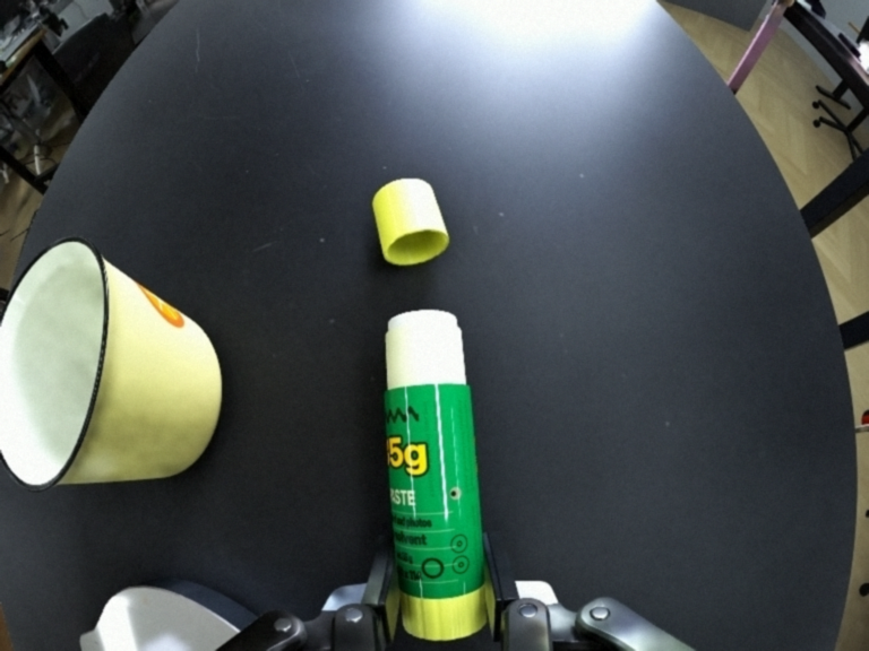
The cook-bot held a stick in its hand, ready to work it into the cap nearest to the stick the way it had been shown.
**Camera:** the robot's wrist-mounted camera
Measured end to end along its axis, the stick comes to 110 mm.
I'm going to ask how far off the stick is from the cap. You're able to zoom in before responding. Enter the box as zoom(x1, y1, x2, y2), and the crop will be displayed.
zoom(160, 70, 690, 600)
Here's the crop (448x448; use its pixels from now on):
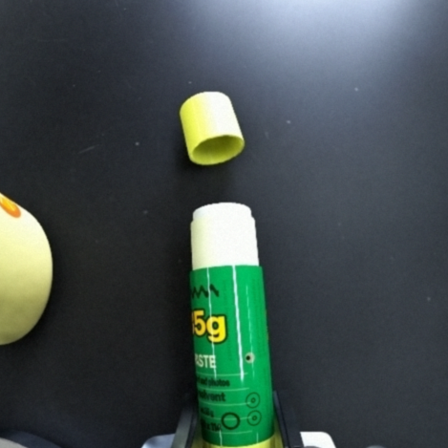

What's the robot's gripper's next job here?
Swing the stick's tail end 10.3° right, pivoting on its leading end. Shift the stick 0.53 cm right and 1.94 cm away from the camera. Then guide it straight in.
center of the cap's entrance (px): (217, 150)
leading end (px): (221, 212)
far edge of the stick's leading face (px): (224, 220)
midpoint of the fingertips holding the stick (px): (237, 410)
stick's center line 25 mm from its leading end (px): (225, 270)
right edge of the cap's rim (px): (242, 144)
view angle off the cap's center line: 60.7°
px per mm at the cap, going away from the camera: 0.9
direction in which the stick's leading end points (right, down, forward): [-0.07, -0.95, 0.29]
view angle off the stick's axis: 72.0°

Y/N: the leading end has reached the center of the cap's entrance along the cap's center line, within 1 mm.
no
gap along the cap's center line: 4.03 cm
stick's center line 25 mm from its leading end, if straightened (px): (236, 268)
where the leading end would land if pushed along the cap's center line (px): (201, 134)
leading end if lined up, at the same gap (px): (236, 221)
